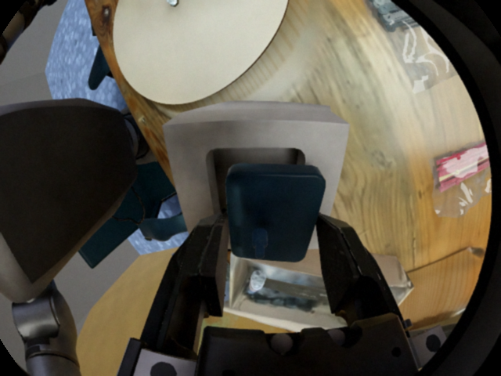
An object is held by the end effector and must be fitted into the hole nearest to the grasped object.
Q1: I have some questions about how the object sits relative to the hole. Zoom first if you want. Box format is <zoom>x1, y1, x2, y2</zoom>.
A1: <zoom>150, 60, 400, 310</zoom>
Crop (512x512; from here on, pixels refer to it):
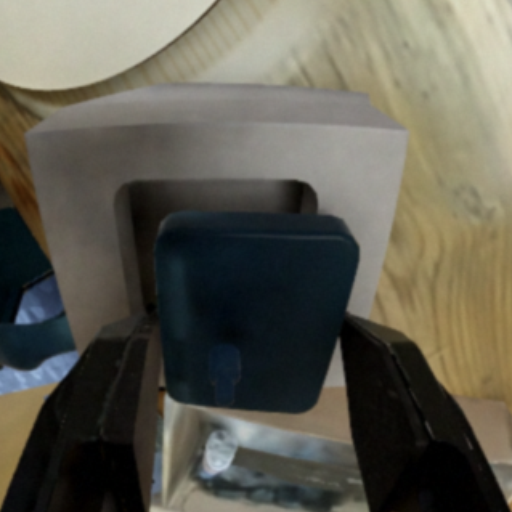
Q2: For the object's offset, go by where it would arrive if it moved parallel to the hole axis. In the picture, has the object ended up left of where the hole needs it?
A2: No
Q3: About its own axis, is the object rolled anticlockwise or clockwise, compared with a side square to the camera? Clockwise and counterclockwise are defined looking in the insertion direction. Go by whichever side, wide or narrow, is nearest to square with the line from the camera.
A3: Clockwise
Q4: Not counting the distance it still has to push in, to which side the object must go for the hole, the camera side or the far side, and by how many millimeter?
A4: To the camera side, 3.4 mm.
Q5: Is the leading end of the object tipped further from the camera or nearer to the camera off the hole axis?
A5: Further
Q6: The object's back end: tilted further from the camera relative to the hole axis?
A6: No
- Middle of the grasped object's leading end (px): [249, 314]
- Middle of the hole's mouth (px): [216, 288]
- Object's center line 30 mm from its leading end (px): [257, 400]
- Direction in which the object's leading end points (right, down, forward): [0.03, -0.51, 0.86]
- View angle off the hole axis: 37 deg
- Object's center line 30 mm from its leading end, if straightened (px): [257, 404]
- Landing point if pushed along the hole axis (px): [248, 296]
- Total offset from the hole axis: 9.5 mm
